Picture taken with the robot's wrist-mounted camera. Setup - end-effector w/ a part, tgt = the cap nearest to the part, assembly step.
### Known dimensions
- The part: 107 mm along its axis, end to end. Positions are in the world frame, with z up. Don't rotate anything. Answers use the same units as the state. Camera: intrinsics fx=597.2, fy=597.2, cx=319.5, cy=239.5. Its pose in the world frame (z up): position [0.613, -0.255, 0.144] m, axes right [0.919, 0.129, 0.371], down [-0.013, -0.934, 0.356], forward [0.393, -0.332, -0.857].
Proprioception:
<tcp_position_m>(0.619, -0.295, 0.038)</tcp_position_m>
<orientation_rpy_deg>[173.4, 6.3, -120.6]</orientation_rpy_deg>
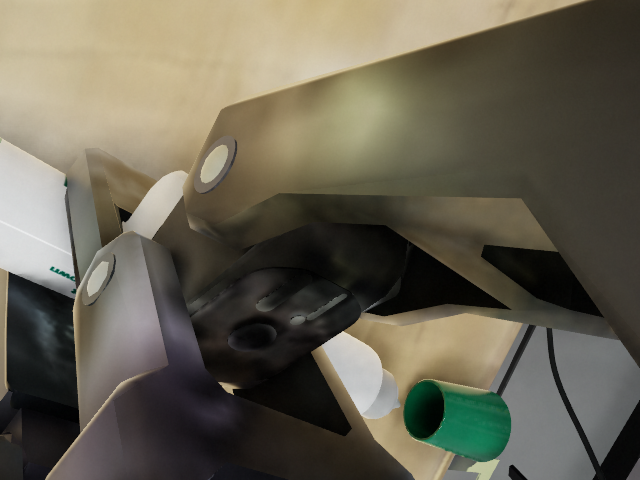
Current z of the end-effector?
0.038 m
